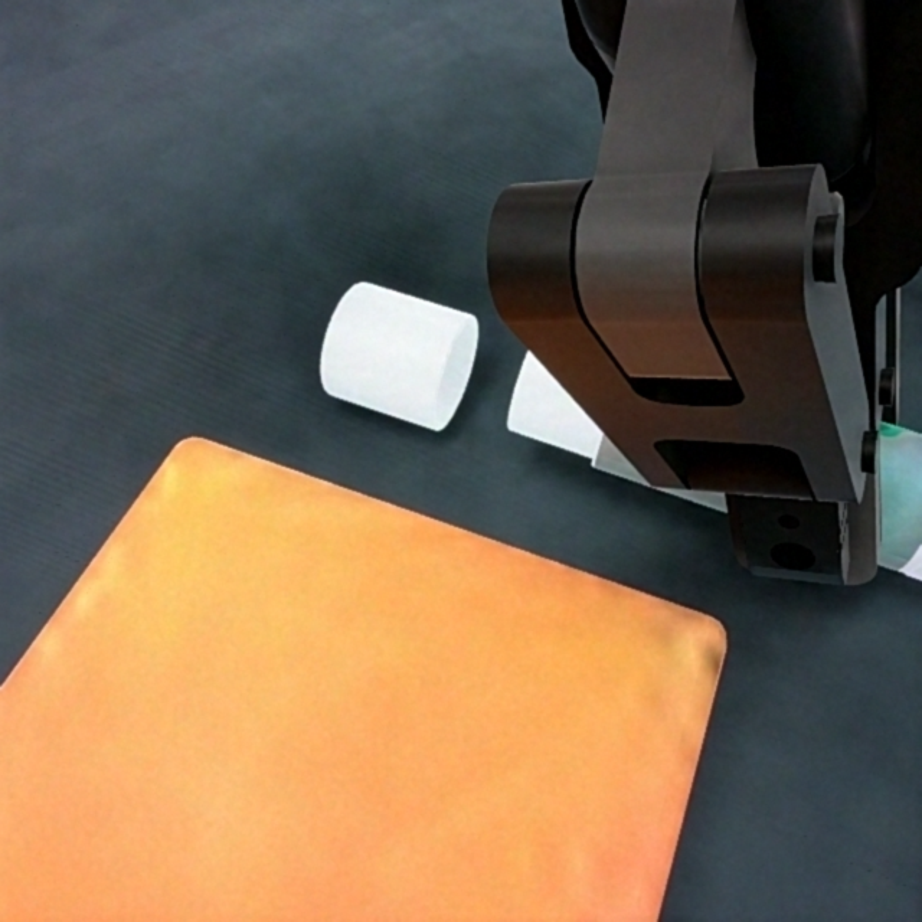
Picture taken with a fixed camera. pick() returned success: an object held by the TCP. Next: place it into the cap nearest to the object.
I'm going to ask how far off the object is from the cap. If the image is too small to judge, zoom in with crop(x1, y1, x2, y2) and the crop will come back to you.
crop(340, 200, 630, 490)
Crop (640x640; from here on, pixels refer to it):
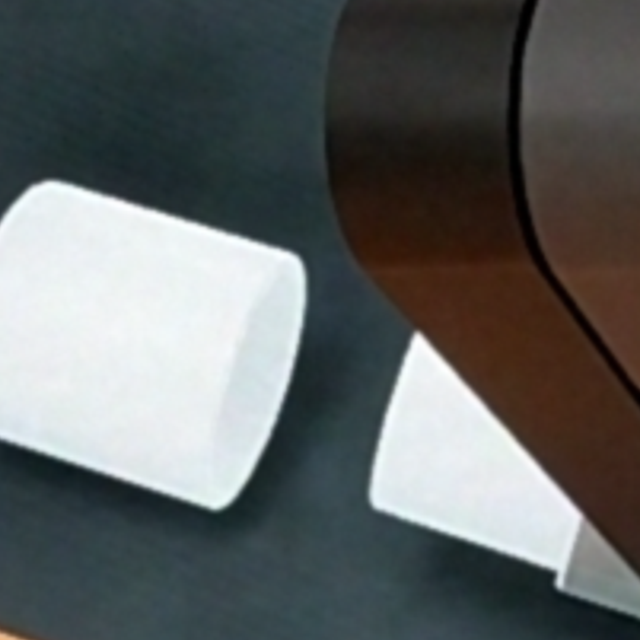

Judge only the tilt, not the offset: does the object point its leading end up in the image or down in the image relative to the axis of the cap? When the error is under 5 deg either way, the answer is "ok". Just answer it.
ok

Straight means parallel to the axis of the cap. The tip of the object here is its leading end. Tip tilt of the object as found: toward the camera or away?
As found, the tip is tilted 2° toward the camera.

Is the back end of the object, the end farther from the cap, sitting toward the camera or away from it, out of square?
Away from it

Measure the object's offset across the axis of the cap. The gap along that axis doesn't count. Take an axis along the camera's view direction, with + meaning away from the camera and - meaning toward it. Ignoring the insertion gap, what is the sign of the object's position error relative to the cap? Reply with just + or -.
-

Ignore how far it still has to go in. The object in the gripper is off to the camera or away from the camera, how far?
To the camera, 11.9 mm.
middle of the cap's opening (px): [257, 383]
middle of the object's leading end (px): [412, 389]
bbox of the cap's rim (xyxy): [212, 271, 299, 494]
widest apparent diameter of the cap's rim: 233 px
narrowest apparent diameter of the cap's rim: 55 px
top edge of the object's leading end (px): [452, 271]
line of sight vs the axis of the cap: 76 deg
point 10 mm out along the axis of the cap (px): [362, 417]
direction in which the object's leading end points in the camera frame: [-0.93, -0.33, 0.17]
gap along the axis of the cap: 15.5 mm
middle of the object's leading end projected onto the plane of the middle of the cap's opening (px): [237, 334]
